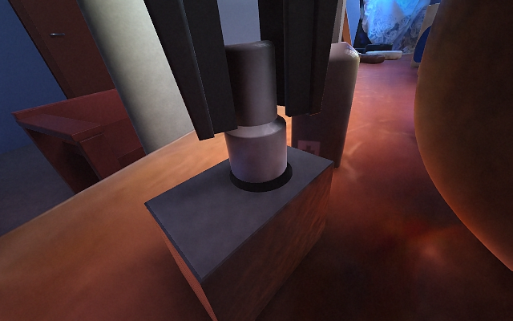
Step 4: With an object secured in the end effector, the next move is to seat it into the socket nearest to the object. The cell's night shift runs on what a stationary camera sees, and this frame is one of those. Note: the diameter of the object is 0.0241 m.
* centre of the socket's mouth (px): (260, 171)
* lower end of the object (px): (259, 166)
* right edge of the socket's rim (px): (292, 168)
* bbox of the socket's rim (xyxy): [229, 155, 292, 192]
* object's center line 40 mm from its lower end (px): (248, 64)
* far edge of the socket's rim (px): (259, 155)
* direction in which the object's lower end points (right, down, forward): [0.10, 0.84, 0.53]
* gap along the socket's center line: 1.4 mm
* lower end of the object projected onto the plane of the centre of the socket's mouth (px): (259, 169)
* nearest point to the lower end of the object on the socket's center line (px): (260, 168)
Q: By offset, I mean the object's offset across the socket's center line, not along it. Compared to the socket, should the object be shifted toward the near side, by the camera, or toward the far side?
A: Toward the near side, 1.7 mm.
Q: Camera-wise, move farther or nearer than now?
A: Nearer
